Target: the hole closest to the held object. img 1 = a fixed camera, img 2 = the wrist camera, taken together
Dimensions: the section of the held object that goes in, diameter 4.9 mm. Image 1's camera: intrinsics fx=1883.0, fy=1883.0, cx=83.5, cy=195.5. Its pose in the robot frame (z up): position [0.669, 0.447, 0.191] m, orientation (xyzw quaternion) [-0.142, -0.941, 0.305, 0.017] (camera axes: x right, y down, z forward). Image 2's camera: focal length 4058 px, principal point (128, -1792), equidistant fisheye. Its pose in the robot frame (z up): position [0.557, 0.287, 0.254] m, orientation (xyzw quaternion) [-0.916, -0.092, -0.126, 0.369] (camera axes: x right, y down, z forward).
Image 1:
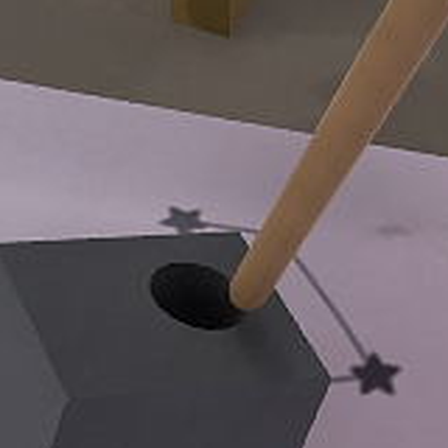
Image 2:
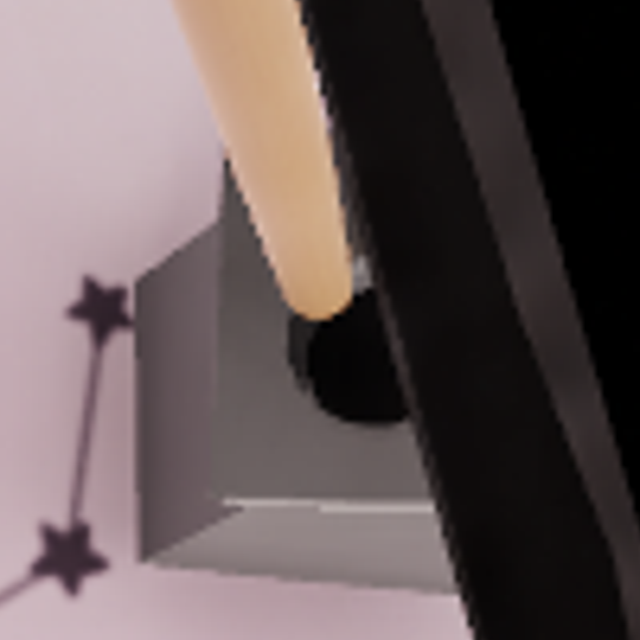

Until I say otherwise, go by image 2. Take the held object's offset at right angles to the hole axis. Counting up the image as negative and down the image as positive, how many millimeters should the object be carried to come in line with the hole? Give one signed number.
+3.0 mm
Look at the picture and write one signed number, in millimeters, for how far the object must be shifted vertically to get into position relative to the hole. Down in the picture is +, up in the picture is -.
+3.0 mm
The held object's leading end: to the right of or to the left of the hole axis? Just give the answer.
Left
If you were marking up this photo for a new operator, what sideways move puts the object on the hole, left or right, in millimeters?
Right, 3.2 mm
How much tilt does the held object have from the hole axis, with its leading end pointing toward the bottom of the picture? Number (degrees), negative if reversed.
10
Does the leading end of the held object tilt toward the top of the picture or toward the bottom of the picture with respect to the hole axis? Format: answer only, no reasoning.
Down
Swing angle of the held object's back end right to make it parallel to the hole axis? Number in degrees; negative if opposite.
1
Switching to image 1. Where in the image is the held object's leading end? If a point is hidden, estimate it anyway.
(243, 299)
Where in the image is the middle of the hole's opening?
(198, 295)
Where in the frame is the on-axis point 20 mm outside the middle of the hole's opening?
(255, 139)
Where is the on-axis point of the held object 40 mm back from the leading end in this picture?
(418, 10)
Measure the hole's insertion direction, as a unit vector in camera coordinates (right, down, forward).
[-0.24, 0.78, 0.58]
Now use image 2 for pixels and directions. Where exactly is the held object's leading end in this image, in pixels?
(319, 291)
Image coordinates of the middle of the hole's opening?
(375, 341)
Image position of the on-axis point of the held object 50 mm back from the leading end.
(251, 53)
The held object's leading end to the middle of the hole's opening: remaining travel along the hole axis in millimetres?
1.8 mm
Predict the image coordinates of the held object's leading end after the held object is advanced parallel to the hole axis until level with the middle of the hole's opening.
(320, 293)
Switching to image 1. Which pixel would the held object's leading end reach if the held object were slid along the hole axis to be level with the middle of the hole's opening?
(238, 312)
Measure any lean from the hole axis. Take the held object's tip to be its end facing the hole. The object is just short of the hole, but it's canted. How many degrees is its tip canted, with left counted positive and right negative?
+7°
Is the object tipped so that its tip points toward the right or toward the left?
Its tip points toward the left.
